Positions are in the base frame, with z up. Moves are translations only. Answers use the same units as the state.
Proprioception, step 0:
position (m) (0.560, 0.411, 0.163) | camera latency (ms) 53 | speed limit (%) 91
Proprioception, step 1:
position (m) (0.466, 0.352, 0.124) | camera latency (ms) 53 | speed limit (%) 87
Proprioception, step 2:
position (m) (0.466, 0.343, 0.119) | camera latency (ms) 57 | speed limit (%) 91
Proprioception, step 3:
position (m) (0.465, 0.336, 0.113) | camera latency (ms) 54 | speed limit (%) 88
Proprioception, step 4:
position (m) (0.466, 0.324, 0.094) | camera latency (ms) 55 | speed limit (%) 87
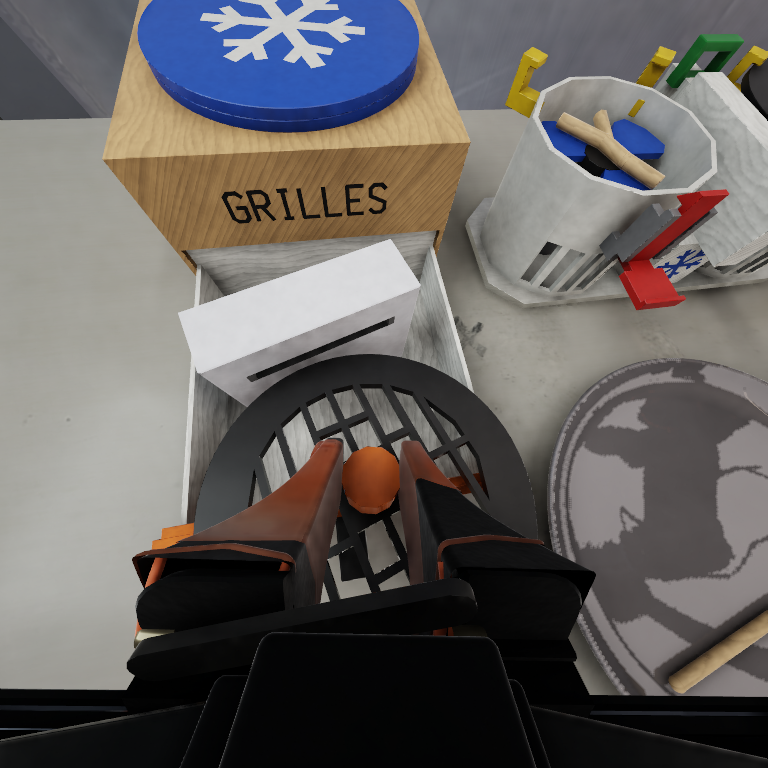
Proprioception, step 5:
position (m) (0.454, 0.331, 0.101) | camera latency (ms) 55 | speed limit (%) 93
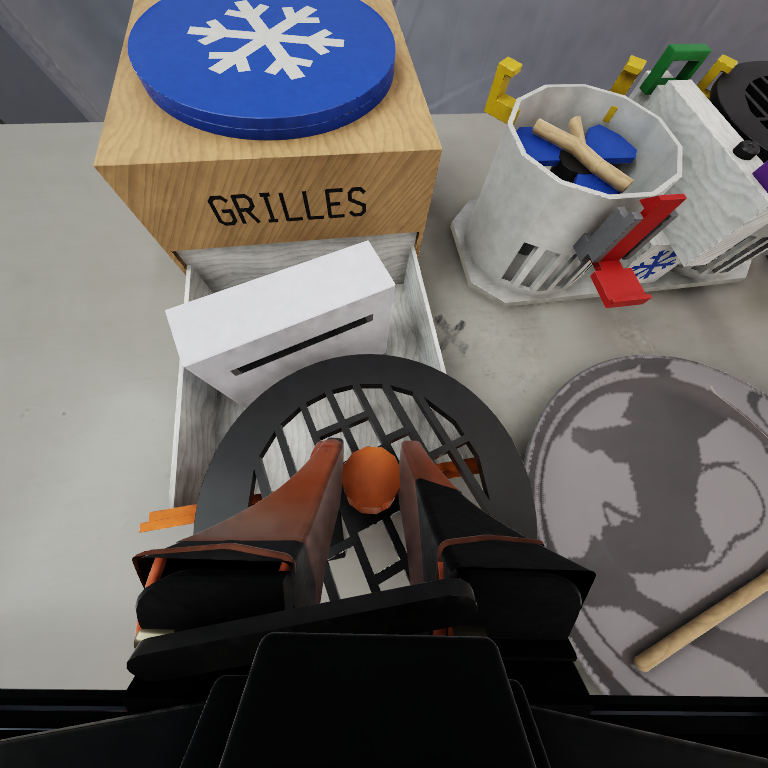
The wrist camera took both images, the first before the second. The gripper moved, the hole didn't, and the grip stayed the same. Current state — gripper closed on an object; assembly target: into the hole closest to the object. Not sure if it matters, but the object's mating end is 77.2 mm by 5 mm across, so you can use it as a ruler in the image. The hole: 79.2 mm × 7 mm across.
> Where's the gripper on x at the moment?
0.454 m
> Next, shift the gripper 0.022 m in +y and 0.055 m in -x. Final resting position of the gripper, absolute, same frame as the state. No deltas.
(0.399, 0.353, 0.101)
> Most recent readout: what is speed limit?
93%
